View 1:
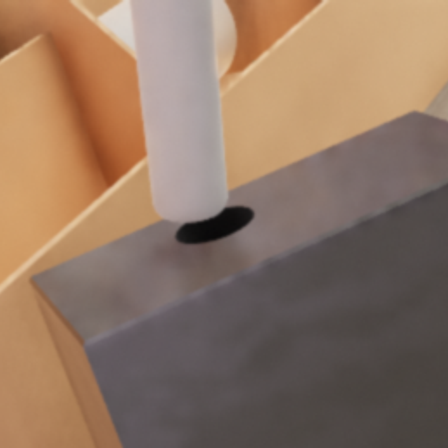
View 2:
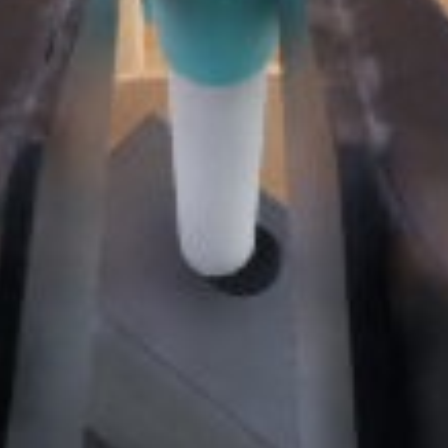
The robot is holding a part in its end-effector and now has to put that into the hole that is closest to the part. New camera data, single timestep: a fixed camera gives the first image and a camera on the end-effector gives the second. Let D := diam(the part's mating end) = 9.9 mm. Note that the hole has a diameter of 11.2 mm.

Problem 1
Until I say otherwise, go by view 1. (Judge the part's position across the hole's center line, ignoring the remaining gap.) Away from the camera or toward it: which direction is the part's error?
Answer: Toward the camera.

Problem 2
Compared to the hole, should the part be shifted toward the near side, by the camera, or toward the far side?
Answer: Toward the far side, 2.5 mm.

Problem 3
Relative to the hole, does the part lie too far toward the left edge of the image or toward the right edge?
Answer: It lies too far toward the left edge.

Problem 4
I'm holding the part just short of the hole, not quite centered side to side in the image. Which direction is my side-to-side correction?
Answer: Rightward.

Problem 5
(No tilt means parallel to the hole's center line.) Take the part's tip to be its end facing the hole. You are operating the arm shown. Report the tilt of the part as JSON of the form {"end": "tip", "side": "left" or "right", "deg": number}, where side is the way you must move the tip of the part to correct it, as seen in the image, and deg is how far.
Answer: {"end": "tip", "side": "right", "deg": 11}

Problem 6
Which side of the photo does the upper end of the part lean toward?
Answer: The right.

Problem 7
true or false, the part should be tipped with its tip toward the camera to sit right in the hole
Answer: true
